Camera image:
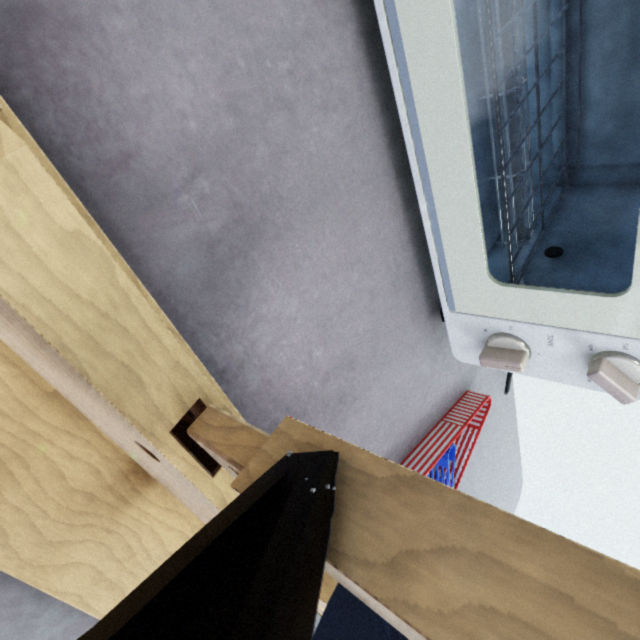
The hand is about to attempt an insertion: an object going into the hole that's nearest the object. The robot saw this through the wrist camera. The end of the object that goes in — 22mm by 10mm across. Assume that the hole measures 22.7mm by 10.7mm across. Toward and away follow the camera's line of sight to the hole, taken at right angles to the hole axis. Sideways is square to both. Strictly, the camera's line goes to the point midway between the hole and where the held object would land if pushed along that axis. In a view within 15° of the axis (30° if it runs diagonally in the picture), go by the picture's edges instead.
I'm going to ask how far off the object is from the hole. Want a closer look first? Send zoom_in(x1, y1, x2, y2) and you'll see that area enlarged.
zoom_in(100, 260, 480, 640)
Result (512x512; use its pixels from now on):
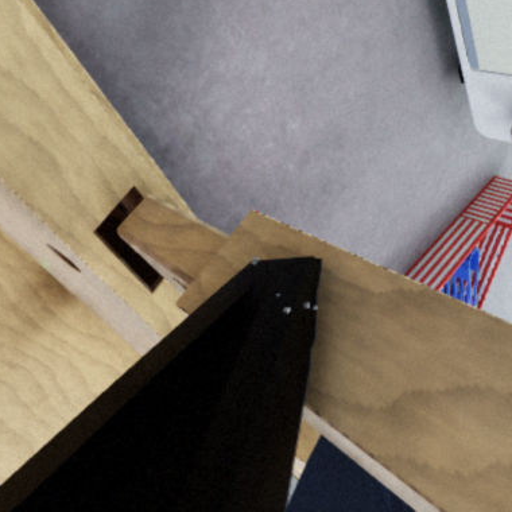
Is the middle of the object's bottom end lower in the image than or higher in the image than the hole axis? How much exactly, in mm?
higher, 1.7 mm
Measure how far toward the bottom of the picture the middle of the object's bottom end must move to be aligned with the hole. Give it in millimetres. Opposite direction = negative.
1.7
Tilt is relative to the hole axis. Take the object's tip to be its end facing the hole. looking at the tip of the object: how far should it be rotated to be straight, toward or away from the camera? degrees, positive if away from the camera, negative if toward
-12°
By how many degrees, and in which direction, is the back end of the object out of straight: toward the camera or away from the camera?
12°, toward the camera
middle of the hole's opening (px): [143, 241]
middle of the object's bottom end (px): [163, 242]
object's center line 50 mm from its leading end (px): [321, 342]
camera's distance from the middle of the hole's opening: 13.8 cm
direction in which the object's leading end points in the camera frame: [-0.63, -0.09, 0.77]
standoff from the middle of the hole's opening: 5.2 mm
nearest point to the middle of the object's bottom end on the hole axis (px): [158, 249]
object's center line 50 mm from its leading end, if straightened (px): [364, 341]
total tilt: 13°
